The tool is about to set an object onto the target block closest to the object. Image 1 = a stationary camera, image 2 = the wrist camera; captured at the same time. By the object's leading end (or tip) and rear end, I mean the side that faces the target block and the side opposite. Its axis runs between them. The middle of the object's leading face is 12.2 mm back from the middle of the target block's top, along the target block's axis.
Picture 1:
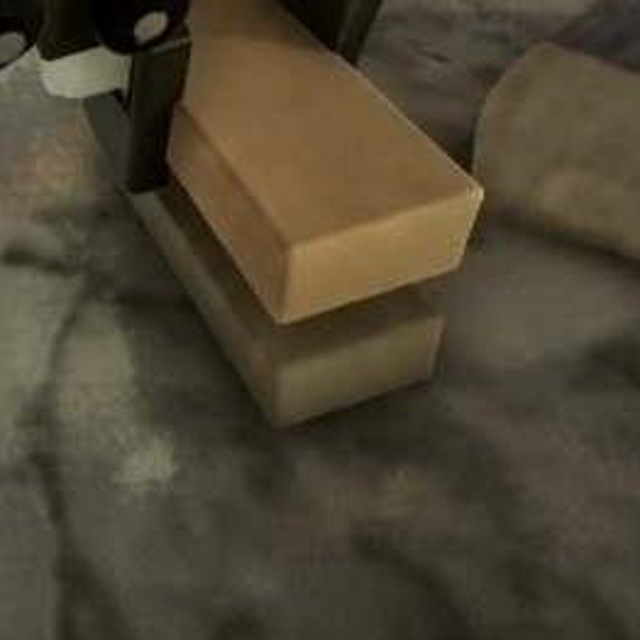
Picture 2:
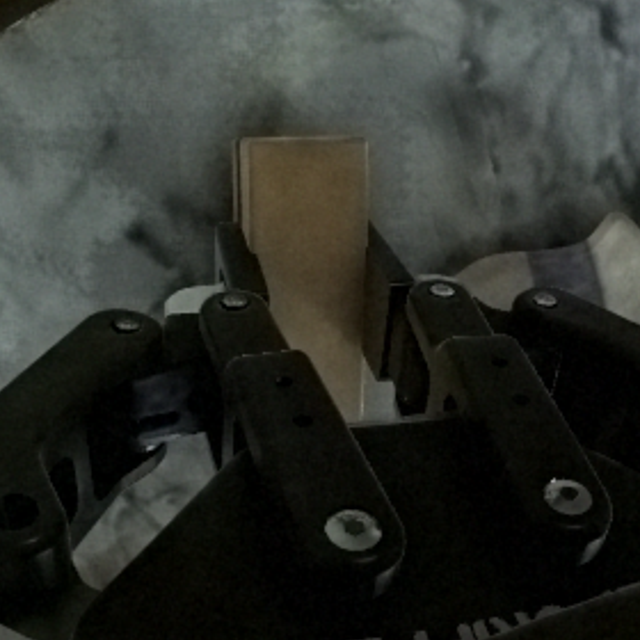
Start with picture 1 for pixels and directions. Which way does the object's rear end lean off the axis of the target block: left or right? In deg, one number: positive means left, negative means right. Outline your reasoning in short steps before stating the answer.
Leading end at (227, 123)
10 mm back along its center line: (230, 72)
If it were straight, that would be at (226, 71)
The difference has a component of 3.9 px right
At about 6.98 px/mm, that's 3.9 / 6.98 = 0.6 mm
Its rear end leans asin(0.6 / 10) = 3° that way, so its leading end points left
=> -3
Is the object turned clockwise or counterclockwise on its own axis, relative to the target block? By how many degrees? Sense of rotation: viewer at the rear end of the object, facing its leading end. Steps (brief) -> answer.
Across its leading end, its midline runs from (153, 145) to (300, 100)
Matched to the target block, that would run from (153, 145) to (300, 101)
So it's rolled about 0°
=> 0°
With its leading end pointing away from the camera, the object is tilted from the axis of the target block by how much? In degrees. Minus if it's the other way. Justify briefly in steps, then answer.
Leading end at (227, 123)
10 mm back along its center line: (230, 72)
If it were straight, that would be at (226, 71)
The difference has a component of 1.5 px closer to the camera
At about 3.88 px/mm, that's 1.5 / 3.88 = 0.4 mm
Its rear end leans asin(0.4 / 10) = 2° that way, so its leading end points farther from the camera
=> 2
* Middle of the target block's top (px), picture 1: (229, 177)
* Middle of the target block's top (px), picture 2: (290, 291)
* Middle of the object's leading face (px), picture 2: (296, 303)
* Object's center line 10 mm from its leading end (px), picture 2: (305, 315)
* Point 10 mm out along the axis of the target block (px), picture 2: (297, 299)
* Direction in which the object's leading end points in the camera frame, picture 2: [-0.03, -0.15, 0.99]
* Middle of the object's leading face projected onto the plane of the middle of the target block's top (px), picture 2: (288, 292)
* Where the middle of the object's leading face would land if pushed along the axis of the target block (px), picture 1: (228, 180)
